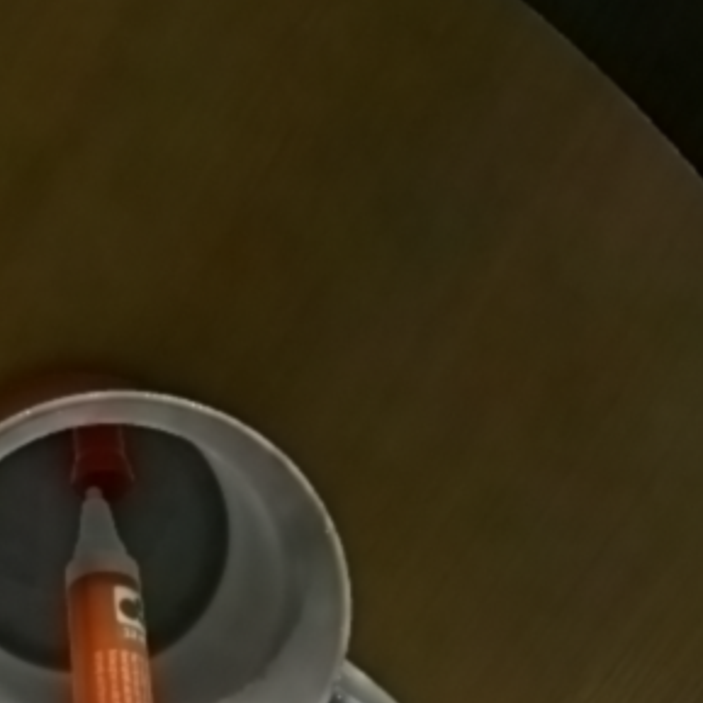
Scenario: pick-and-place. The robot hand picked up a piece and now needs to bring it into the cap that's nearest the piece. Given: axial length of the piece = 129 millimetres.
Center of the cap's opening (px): (103, 485)
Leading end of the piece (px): (93, 489)
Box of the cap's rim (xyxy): [77, 469, 128, 501]
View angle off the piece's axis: 50 degrees

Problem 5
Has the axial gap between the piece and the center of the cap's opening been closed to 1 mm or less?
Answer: No
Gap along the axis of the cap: 6.2 mm
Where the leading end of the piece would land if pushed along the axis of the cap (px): (91, 471)
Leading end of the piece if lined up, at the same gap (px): (105, 504)

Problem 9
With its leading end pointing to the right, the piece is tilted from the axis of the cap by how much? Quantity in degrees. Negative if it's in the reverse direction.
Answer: -1

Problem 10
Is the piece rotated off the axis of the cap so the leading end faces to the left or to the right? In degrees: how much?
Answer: 1 degree left

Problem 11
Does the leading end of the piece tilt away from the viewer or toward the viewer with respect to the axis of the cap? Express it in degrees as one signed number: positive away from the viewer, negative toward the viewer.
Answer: 1

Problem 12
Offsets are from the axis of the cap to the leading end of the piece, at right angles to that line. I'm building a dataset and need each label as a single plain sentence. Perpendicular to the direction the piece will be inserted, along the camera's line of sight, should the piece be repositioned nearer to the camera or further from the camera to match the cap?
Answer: It should be repositioned further from the camera.

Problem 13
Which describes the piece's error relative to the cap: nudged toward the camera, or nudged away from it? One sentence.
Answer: It's nudged toward the camera.
